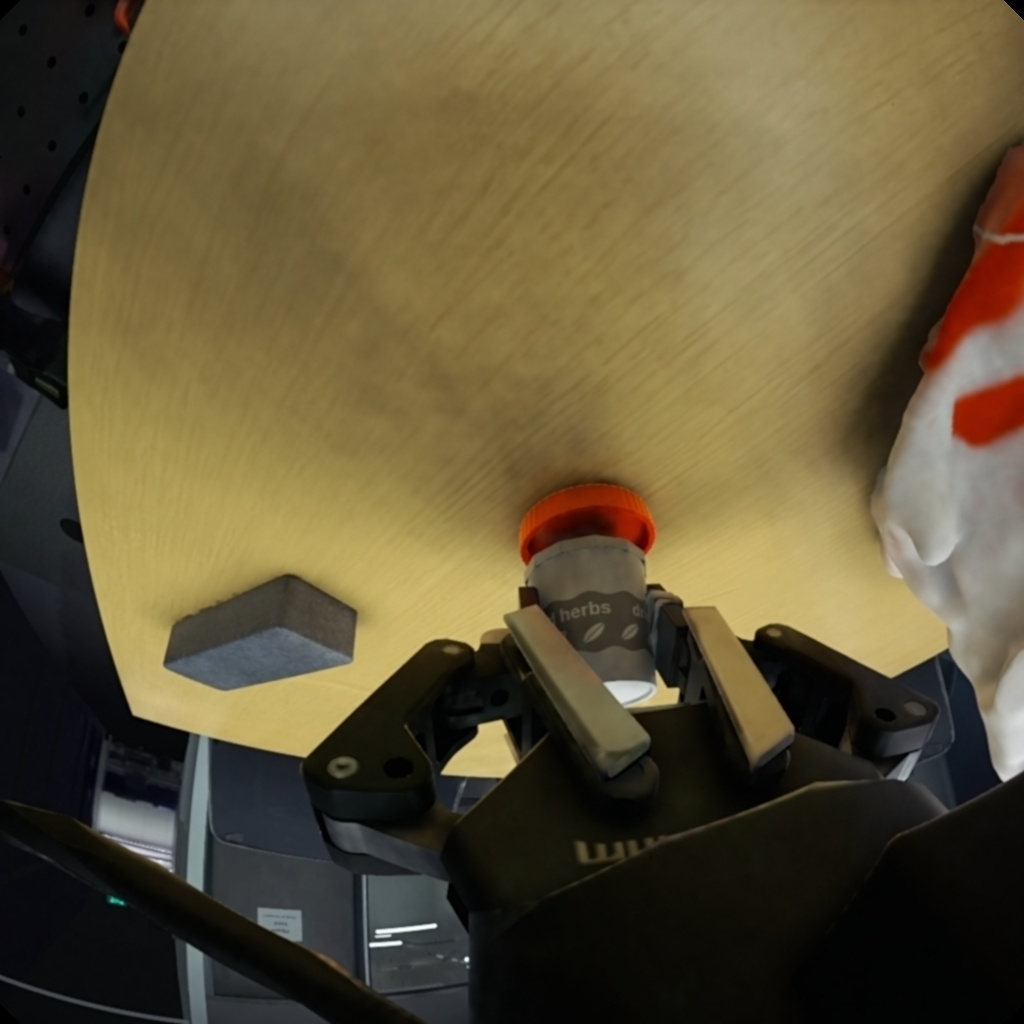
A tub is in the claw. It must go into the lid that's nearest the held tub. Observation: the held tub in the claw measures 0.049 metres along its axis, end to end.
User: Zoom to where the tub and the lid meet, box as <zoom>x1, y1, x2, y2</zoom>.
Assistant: <zoom>450, 370, 750, 670</zoom>
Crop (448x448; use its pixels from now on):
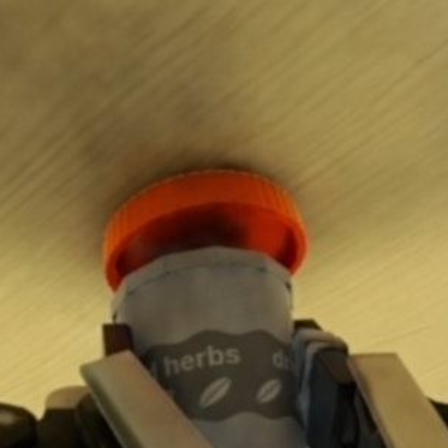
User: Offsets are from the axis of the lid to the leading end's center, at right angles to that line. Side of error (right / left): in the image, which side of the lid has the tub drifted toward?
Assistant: Left
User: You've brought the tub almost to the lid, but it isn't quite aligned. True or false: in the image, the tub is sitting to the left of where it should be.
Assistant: True
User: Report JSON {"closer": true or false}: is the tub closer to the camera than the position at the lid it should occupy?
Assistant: {"closer": false}
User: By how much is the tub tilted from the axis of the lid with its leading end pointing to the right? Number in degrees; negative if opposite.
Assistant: +1
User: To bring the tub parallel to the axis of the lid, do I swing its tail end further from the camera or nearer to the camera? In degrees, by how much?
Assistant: 0°
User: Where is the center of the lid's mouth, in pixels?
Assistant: (207, 265)
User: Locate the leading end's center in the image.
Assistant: (202, 298)
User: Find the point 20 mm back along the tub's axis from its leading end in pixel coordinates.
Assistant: (212, 371)
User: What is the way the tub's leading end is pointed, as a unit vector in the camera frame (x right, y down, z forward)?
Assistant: [-0.04, -0.79, 0.61]
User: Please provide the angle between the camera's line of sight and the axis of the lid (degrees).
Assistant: 58
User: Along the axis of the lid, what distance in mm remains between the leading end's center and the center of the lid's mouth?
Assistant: 8 mm
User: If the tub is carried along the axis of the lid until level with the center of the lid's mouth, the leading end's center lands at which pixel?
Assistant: (197, 273)
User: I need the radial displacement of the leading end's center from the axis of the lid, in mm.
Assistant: 4
